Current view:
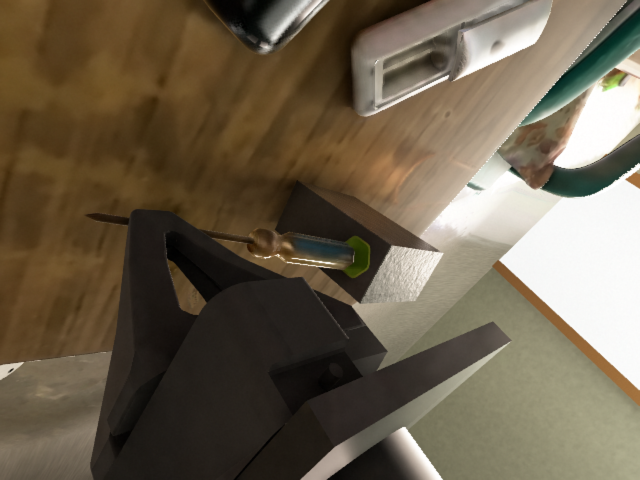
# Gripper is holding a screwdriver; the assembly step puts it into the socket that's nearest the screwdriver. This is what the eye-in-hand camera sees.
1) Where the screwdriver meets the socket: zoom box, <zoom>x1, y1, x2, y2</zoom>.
<zoom>250, 190, 390, 330</zoom>
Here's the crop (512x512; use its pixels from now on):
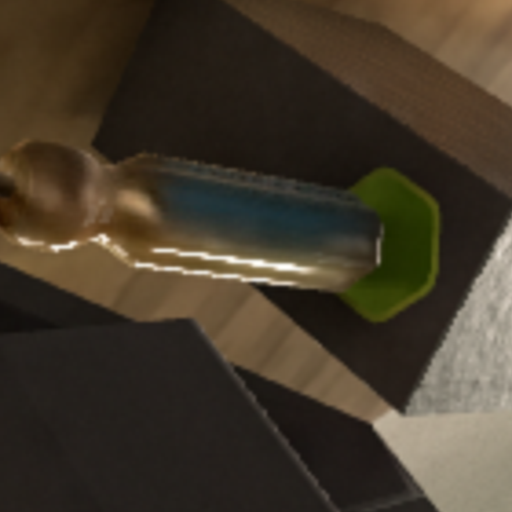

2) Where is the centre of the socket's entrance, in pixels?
(380, 244)

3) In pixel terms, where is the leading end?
(361, 243)

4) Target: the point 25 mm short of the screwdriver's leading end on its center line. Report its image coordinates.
(220, 222)

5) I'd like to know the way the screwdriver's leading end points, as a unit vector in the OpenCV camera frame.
[0.75, 0.14, 0.64]

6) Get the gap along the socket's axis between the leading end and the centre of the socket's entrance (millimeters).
2.2

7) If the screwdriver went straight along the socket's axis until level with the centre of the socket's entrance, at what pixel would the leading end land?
(370, 244)

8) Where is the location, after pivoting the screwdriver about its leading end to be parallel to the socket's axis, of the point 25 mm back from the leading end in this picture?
(238, 232)

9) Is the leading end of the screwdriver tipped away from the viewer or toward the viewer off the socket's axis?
toward

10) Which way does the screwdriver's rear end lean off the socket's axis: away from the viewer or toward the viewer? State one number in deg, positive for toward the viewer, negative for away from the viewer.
-8

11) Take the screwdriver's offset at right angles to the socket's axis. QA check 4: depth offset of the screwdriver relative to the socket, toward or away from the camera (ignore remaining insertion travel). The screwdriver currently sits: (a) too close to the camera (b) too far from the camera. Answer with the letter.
b

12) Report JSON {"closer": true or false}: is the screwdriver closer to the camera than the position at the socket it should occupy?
{"closer": false}

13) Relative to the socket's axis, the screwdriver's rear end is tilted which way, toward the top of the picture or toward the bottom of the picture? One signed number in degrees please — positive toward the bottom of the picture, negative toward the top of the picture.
-2

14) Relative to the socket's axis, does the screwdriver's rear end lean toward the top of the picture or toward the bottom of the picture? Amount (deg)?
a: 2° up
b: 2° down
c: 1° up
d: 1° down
a
